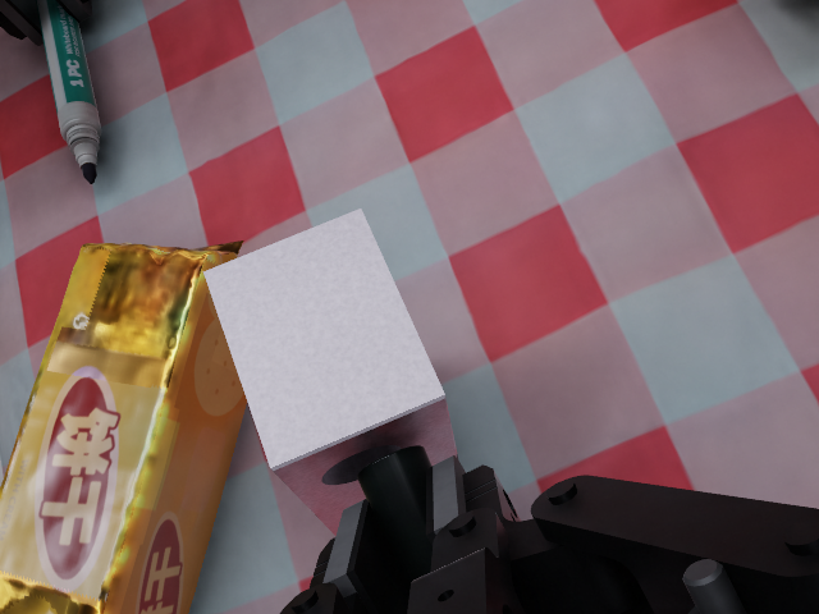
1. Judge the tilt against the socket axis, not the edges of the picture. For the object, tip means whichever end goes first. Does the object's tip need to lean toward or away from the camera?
It needs to lean away from the camera.
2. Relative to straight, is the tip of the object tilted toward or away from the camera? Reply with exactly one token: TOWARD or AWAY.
TOWARD
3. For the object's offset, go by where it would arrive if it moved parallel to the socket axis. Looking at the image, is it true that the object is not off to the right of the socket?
No
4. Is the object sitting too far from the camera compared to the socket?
No
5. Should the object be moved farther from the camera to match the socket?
Yes
